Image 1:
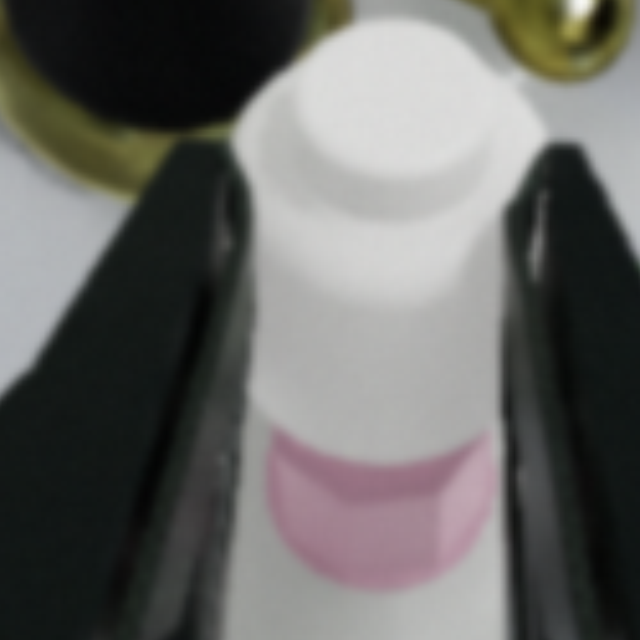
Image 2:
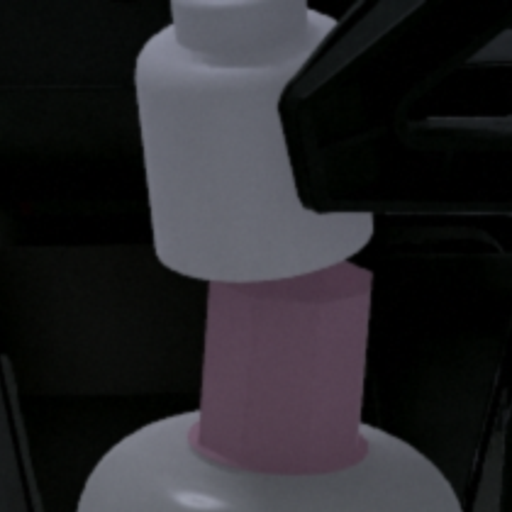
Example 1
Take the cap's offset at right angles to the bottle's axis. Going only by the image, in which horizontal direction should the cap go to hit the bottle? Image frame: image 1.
Leftward
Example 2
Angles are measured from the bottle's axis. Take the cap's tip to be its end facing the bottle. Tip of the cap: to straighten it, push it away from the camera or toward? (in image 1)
Away
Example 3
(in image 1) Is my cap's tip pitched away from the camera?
No.
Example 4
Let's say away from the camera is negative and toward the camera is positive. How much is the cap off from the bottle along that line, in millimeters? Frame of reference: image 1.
-3.7 mm
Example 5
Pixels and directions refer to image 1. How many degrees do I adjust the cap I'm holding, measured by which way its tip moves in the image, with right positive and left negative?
2°
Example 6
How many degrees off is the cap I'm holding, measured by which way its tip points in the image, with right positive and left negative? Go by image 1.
-2°
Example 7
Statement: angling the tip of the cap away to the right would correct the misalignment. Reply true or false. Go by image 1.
true
